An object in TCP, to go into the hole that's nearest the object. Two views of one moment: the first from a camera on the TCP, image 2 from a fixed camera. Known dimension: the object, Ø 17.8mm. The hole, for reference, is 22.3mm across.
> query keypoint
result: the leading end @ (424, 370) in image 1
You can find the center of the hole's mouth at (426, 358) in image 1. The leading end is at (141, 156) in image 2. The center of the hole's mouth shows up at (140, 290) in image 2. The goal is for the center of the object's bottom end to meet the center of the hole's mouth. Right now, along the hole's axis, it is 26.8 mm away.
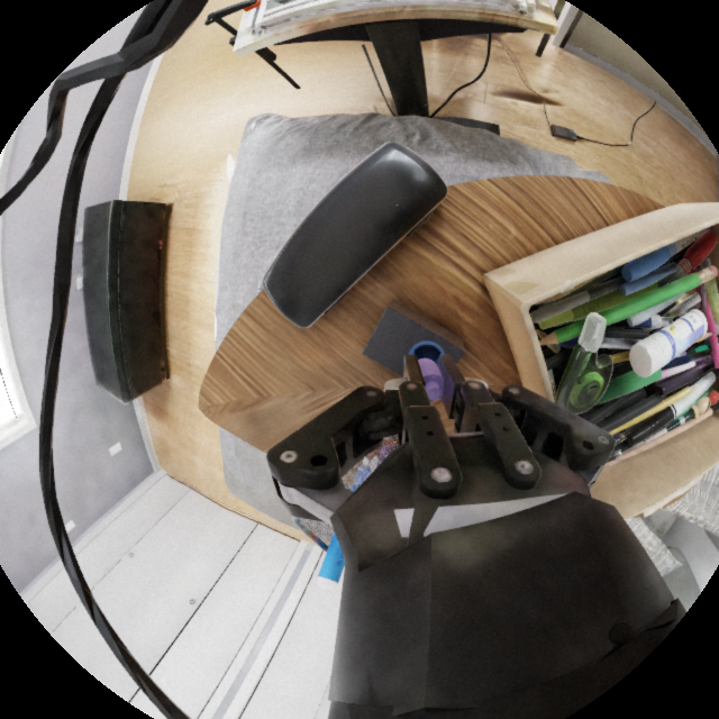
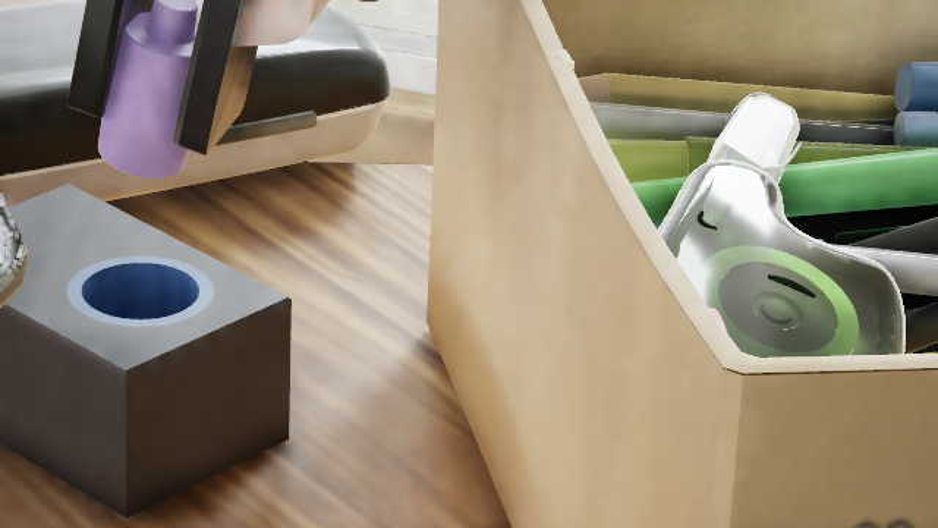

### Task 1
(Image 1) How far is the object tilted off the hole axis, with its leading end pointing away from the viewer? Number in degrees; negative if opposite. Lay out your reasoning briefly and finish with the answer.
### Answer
Leading end at (424, 370)
30 mm back along its center line: (432, 391)
If it were straight, that would be at (421, 392)
The difference has a component of 1.6 px toward the viewer
At about 1.62 px/mm, that's 1.6 / 1.62 = 1.0 mm
Its rear end leans asin(1.0 / 30) = 2° that way, so its leading end points away from the viewer
So: 2
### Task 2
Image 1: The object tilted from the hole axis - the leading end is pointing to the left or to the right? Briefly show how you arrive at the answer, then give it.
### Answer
Leading end at (424, 370)
30 mm back along its center line: (432, 391)
If it were straight, that would be at (421, 392)
The difference has a component of 11.0 px to the right
At about 1.83 px/mm, that's 11.0 / 1.83 = 6.0 mm
Its rear end leans asin(6.0 / 30) = 12° that way, so its leading end points to the left
So: left
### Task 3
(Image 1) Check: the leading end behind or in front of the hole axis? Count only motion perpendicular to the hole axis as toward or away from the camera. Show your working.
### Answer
Image 1: leading end at (424, 370), hole at (426, 358)
Image 2: leading end at (141, 156), hole at (140, 290)
Let g be the gap along the axis, d the offset away from image 1's camera, and s the offset to the right in image 1
s ≈ -1.0 mm
In image 1 it looks 7.1 mm out along the axis: 0.38 g + 0.93 d + 0.01 s = 7.1
In image 2 it looks 25.0 mm out along the axis: 0.88 g - 0.44 d - 0.19 s = 25.0
Solving: g = 26.6 mm, d = -3.2 mm
So: in front
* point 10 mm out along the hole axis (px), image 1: (426, 364)
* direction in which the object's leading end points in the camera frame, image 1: [0.06, -0.36, 0.93]
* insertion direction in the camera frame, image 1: [0.25, -0.37, 0.89]
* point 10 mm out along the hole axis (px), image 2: (140, 244)
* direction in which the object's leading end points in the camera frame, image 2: [-0.24, 0.84, 0.49]
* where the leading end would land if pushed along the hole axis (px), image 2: (142, 282)
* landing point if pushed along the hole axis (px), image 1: (425, 354)
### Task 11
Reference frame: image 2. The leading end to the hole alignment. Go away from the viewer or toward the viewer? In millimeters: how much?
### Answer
toward, 3.3 mm
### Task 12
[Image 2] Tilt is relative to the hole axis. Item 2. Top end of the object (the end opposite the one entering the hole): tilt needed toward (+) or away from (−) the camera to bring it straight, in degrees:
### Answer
-3°
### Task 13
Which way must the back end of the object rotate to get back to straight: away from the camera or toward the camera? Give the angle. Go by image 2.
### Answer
Away from the camera, 3°
